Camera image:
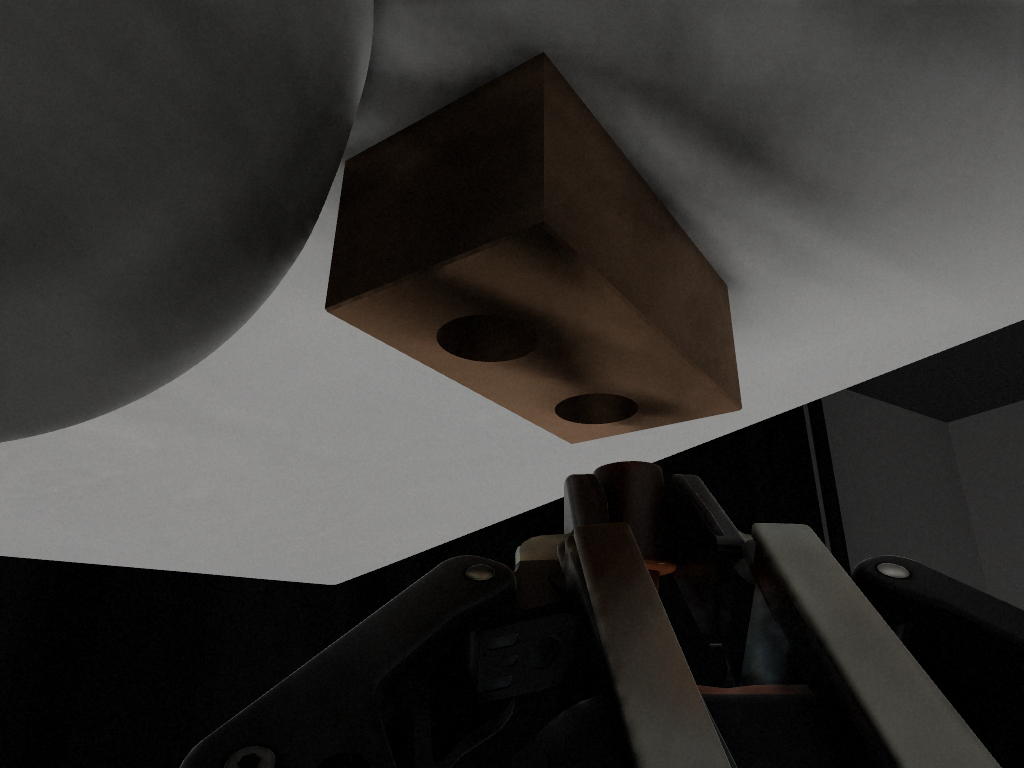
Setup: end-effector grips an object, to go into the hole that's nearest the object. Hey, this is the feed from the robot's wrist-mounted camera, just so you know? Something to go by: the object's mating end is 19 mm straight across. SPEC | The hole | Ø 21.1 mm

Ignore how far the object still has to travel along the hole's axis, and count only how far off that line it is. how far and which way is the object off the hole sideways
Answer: 7.0 mm right
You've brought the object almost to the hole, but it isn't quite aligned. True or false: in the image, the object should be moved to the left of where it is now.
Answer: True
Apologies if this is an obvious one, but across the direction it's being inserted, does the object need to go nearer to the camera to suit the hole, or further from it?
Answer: nearer
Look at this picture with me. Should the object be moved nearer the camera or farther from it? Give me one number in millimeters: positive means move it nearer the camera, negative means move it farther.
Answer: +2.0 mm
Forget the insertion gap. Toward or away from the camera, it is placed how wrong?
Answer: Too far away from the camera
